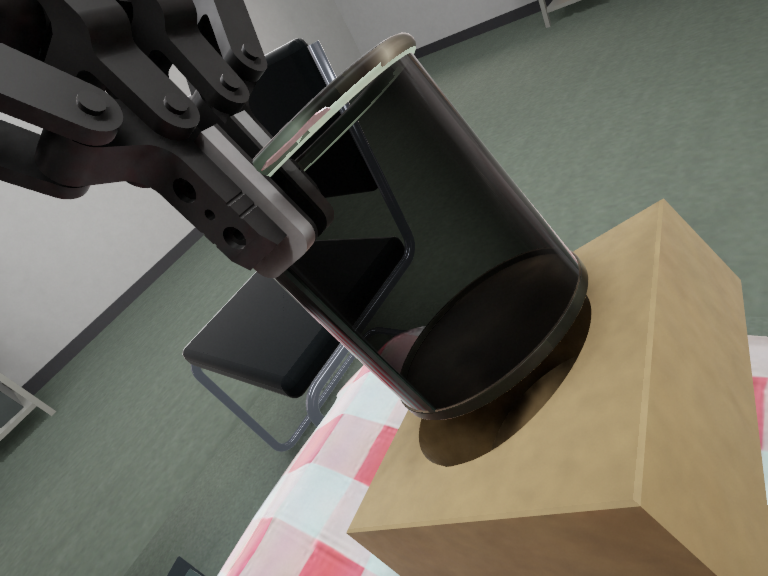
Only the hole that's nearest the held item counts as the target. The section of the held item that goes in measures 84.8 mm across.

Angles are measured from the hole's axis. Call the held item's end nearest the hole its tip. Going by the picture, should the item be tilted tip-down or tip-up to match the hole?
tip-up
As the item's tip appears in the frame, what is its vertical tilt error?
Tip tilted down
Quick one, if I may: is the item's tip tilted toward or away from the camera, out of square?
Away
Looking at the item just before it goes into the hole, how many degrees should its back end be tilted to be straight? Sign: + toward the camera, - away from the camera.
-5°
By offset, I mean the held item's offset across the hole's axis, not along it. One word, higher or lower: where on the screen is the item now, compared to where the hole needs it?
higher
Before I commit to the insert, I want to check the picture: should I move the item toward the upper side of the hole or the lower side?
Move it toward the lower side in the picture.
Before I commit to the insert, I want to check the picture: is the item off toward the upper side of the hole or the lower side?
It's off toward the upper side in the picture.
